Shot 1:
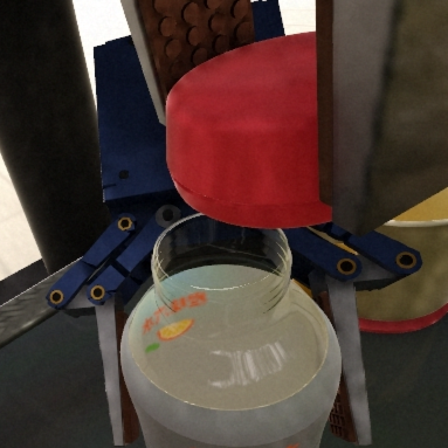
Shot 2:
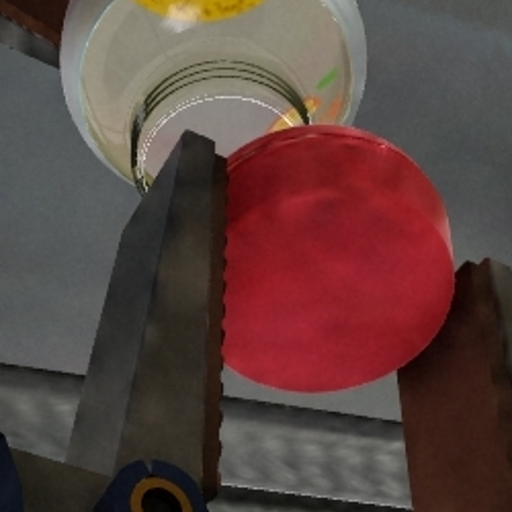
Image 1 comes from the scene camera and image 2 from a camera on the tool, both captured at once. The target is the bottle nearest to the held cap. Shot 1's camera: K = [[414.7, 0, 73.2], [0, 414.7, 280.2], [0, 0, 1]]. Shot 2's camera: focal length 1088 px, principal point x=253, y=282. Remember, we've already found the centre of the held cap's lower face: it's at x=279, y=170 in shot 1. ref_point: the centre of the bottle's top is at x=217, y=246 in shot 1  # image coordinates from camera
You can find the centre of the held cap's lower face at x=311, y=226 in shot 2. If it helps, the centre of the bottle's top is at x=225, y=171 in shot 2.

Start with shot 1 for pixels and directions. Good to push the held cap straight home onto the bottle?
Not yet. Move the held cap 11.6 mm left and 3.3 mm to the far side. Then guide it straight on.
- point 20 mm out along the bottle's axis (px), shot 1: x=214, y=169
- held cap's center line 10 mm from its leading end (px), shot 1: x=281, y=118
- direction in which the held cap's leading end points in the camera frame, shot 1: [0.28, 0.71, 0.64]
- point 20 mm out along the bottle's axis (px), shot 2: x=232, y=240
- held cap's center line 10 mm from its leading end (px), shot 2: x=318, y=267
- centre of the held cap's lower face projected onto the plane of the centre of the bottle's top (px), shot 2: x=296, y=157
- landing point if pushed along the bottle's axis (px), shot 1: x=272, y=254
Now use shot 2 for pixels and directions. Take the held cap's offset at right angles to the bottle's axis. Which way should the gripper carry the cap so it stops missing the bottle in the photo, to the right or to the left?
It should carry it to the left.
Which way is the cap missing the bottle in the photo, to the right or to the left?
It's missing it to the right.
